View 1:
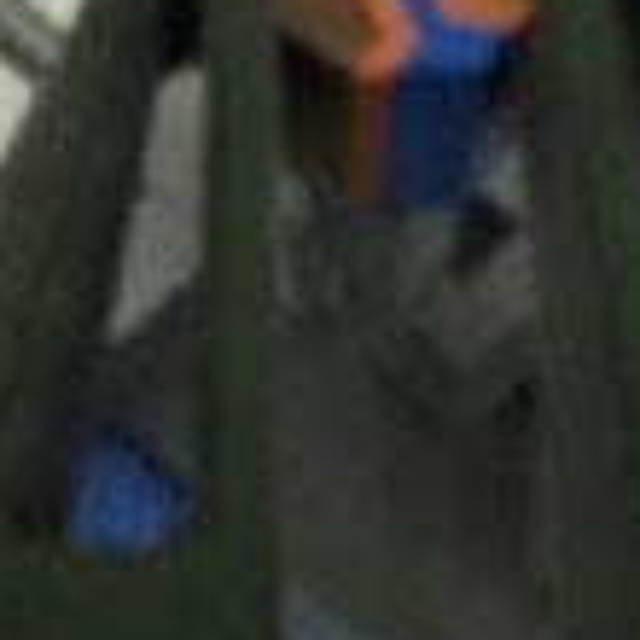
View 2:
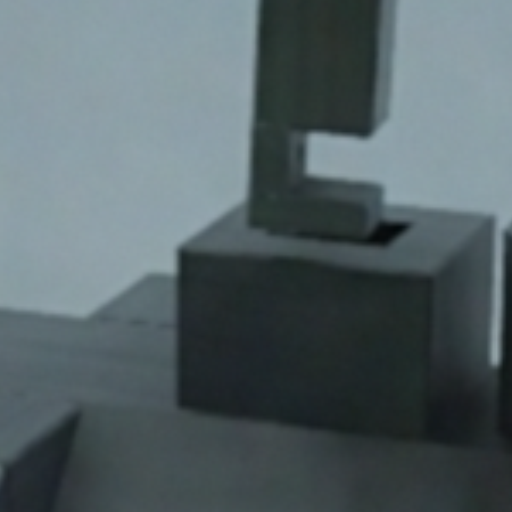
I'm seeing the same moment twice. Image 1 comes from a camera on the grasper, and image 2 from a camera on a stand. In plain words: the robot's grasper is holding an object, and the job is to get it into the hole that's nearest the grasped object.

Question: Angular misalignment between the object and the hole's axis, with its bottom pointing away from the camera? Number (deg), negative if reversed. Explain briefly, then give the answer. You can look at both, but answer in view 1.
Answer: If it were straight, the object would be seen about 27° from end-on
It's seen about 26° from end-on
Its rear end leans 27 - 26 = 1° nearer to the camera, so its bottom points further from the camera
Answer: 1
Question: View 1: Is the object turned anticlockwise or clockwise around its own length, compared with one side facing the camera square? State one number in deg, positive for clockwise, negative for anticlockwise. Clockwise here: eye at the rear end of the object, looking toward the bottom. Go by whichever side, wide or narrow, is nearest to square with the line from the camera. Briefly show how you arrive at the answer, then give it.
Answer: Across its bottom, its midline runs from (328, 259) to (421, 325)
Square to the camera, that would run from (316, 288) to (433, 296)
So it's rolled about 34° clockwise
Answer: 34
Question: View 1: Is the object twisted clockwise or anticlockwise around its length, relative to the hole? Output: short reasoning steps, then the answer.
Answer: Across its bottom, its midline runs from (328, 259) to (421, 325)
Matched to the hole, that would run from (333, 255) to (417, 329)
So it's rolled about 6° anticlockwise
Answer: anticlockwise
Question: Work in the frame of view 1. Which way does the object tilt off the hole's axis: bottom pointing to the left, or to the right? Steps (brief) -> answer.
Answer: Bottom at (374, 292)
30 mm back along its center line: (390, 61)
If it were straight, that would be at (367, 53)
The difference has a component of 23.4 px to the right
At about 17.55 px/mm, that's 23.4 / 17.55 = 1.3 mm
Its rear end leans asin(1.3 / 30) = 2° that way, so its bottom points to the left
Answer: left
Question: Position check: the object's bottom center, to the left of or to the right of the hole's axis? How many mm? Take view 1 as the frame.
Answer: left, 5.3 mm
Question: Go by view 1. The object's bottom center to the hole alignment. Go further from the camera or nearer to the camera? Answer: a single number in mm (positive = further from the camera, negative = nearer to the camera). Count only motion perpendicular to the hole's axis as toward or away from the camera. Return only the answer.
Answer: 7.2
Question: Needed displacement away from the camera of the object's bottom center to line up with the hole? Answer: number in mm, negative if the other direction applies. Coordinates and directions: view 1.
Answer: 7.2
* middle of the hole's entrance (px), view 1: (450, 219)
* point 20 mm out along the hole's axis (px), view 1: (454, 66)
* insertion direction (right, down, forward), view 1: [0.13, 0.58, 0.81]
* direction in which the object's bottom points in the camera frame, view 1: [0.09, 0.56, 0.82]
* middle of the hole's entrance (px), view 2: (340, 229)
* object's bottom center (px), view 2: (314, 224)
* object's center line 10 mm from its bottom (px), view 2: (323, 75)
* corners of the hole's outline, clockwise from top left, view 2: (263, 235), (296, 210), (416, 223), (386, 248)
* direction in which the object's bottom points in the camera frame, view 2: [-0.09, 0.95, 0.29]
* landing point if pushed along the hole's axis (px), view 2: (314, 264)
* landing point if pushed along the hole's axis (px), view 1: (375, 310)
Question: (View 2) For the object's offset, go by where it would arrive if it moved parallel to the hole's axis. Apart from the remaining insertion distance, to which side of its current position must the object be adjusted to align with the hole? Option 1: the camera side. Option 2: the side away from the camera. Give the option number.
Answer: 2
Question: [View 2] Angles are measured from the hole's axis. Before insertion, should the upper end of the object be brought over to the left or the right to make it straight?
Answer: left
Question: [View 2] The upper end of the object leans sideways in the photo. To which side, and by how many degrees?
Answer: Right, 3°
